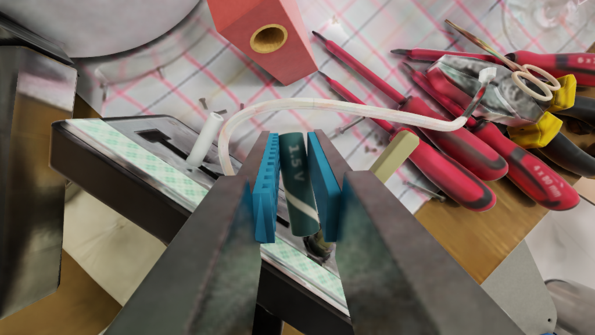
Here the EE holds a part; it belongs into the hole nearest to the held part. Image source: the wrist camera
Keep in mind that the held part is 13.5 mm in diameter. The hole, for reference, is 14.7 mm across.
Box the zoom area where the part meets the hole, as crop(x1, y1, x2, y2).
crop(170, 0, 450, 280)
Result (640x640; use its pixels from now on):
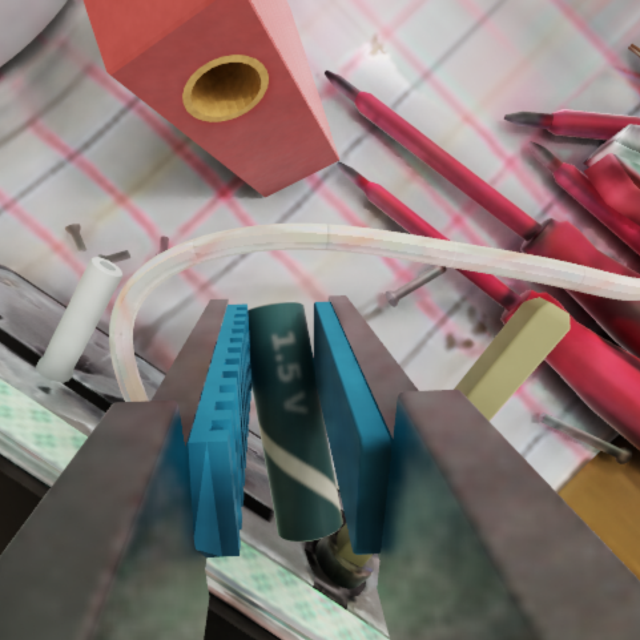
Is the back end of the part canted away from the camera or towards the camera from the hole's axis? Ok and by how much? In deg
Towards, 1.3 deg
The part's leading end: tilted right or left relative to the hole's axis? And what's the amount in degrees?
Right, 8.0 deg
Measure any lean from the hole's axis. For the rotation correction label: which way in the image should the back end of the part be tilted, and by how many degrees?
Right, 8.0°
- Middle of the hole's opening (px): (226, 91)
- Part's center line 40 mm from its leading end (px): (305, 499)
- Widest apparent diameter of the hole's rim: 74 px
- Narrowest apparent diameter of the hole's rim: 50 px
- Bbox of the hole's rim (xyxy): [190, 62, 261, 116]
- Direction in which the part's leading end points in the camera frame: [-0.18, -0.98, 0.01]
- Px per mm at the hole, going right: 4.9
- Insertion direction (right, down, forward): [-0.31, -0.95, 0.00]
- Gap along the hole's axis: 45 mm
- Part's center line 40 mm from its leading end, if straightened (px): (331, 492)
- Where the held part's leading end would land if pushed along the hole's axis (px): (204, 104)
